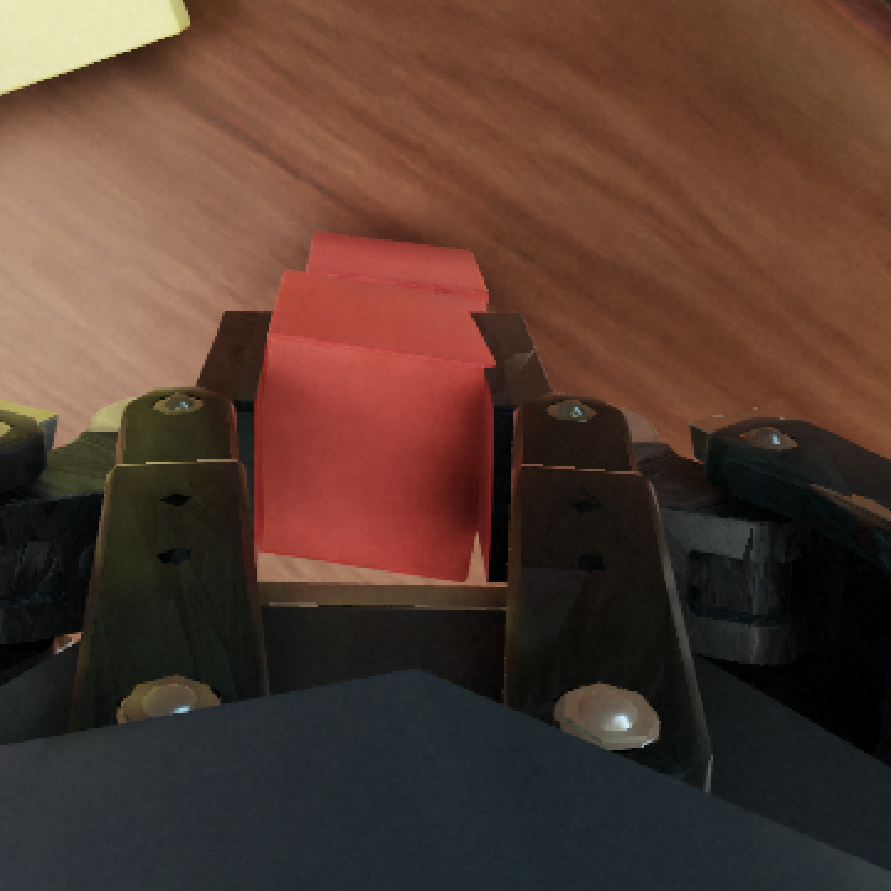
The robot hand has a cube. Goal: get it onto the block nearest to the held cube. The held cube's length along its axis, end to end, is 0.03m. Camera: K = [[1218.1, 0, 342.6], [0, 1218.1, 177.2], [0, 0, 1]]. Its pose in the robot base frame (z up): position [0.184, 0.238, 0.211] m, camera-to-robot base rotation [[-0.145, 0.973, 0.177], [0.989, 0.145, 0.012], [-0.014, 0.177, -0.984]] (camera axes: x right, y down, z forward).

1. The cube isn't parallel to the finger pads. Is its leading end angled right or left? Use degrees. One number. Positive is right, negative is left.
0

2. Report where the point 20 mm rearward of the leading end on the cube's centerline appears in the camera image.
(369, 430)

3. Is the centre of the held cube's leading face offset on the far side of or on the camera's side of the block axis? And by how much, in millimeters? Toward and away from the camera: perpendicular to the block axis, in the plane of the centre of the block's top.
3 mm to the camera's side

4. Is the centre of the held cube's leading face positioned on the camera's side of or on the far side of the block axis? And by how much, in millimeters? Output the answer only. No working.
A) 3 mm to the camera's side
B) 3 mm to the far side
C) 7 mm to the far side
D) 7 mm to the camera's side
A

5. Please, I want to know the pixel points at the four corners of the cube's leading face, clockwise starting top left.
(284, 267), (485, 299), (450, 482), (256, 452)

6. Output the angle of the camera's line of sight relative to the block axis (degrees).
19

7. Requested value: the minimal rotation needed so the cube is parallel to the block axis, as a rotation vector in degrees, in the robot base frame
[0, -1, 0]

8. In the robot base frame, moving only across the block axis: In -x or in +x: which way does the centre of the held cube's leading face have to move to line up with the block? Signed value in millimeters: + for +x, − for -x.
3

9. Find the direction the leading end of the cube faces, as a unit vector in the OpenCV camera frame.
[0.01, -0.19, 0.98]

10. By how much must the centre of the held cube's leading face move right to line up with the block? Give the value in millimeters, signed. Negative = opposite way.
2

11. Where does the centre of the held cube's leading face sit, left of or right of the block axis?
left

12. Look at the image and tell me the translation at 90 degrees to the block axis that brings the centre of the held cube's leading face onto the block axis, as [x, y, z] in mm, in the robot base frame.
[2.7, 3.0, 0.0]

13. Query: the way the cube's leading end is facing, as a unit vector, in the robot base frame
[-0.01, 0.00, -1.00]

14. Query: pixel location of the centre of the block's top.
(385, 372)

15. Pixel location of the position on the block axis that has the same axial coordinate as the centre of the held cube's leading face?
(386, 397)

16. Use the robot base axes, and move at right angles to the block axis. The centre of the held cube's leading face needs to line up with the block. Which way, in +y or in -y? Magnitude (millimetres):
3 mm +y

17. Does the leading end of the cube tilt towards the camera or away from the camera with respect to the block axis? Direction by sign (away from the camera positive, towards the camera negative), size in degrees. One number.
-1

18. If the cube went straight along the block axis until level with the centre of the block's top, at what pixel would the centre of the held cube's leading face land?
(368, 353)

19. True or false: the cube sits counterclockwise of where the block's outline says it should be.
False.

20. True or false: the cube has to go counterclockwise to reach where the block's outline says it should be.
True.

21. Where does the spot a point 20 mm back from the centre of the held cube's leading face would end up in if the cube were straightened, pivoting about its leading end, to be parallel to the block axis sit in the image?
(370, 428)

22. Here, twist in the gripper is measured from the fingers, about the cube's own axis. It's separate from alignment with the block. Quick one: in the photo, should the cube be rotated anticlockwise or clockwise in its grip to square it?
It should be rotated anticlockwise in its grip.

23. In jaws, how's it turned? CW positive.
+8°

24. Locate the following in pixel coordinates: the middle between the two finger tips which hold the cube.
(370, 378)

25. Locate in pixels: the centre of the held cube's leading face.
(369, 377)

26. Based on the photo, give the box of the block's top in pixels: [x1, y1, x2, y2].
[282, 269, 490, 473]
